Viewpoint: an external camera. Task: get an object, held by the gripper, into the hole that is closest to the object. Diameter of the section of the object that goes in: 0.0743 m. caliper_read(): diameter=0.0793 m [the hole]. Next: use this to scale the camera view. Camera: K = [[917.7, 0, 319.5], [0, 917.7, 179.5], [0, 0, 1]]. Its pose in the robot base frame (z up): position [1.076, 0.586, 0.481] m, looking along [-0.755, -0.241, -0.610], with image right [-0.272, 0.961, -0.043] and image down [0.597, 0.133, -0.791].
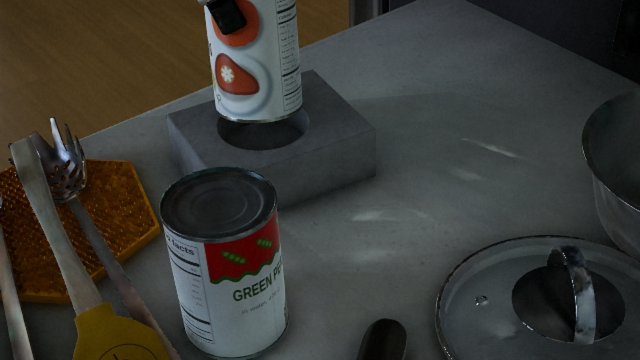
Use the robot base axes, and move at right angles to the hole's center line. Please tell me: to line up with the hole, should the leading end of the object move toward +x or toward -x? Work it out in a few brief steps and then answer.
Move to the right ≈ 1.5 mm, along [-0.37, 0.93, 0.00]
Move away from the viewer ≈ -8.5 mm, along [-0.93, -0.37, 0.00]
x: 1.5 × -0.37 + -8.5 × -0.93 = 7.4 mm
=> +x
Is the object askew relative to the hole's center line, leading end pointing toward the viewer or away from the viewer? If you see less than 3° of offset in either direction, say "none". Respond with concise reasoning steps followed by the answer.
Leading end at (259, 107)
50 mm back along its center line: (254, 50)
If it were straight, that would be at (254, 55)
The difference has a component of 5.6 px away from the viewer
At about 0.61 px/mm, that's 5.6 / 0.61 = 9.2 mm
Its rear end leans asin(9.2 / 50) = 11° that way, so its leading end points toward the viewer
=> toward
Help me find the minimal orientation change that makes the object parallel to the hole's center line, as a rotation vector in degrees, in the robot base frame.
[-3, 10, 0]
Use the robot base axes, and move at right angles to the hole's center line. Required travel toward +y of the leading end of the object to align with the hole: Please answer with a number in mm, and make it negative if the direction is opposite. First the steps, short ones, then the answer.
Move to the right ≈ 1.5 mm, along [-0.37, 0.93, 0.00]
Move away from the viewer ≈ -8.5 mm, along [-0.93, -0.37, 0.00]
y: 1.5 × 0.93 + -8.5 × -0.37 = 4.5 mm
=> +4.5
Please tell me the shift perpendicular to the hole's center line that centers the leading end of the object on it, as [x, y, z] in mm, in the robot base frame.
[7.3, 4.6, 0.0]
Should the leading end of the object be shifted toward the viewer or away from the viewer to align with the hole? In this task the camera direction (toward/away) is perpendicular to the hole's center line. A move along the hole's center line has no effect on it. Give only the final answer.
toward
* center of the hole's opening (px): (262, 123)
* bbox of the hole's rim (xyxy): [216, 97, 309, 150]
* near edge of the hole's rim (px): (265, 150)
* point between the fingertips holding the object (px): (258, 24)
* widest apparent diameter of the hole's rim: 92 px
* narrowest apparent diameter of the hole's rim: 52 px
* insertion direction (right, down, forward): [0.04, 0.79, 0.61]
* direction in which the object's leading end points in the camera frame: [0.05, 0.89, 0.45]
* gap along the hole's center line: 10.8 mm
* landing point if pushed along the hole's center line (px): (260, 117)
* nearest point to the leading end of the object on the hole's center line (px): (261, 112)
